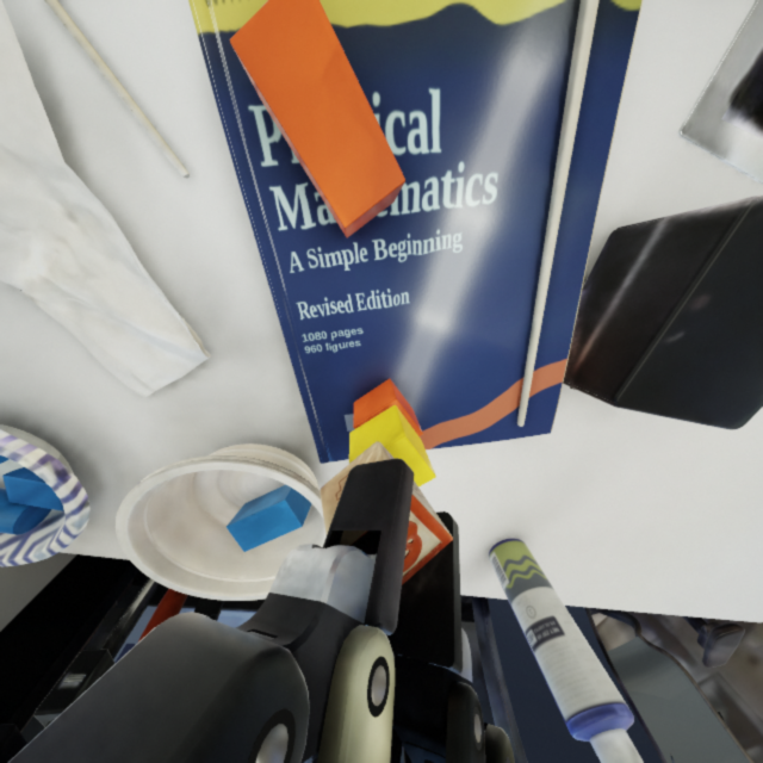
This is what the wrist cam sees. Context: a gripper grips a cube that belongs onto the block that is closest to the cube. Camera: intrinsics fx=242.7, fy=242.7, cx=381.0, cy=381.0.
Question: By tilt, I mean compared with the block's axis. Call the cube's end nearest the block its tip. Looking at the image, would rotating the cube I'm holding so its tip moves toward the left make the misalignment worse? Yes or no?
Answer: Yes
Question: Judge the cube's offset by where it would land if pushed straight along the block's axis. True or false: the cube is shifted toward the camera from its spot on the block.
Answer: True
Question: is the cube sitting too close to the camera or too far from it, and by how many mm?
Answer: too close to the camera, 5.8 mm
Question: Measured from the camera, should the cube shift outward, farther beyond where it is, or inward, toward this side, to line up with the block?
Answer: Outward
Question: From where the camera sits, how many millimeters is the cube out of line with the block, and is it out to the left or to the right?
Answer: 11.1 mm, to the left
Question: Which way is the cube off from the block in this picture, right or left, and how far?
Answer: Left, 11.1 mm
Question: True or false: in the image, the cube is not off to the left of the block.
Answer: False
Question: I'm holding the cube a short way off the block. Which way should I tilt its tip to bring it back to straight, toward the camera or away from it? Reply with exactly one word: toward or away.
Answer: toward
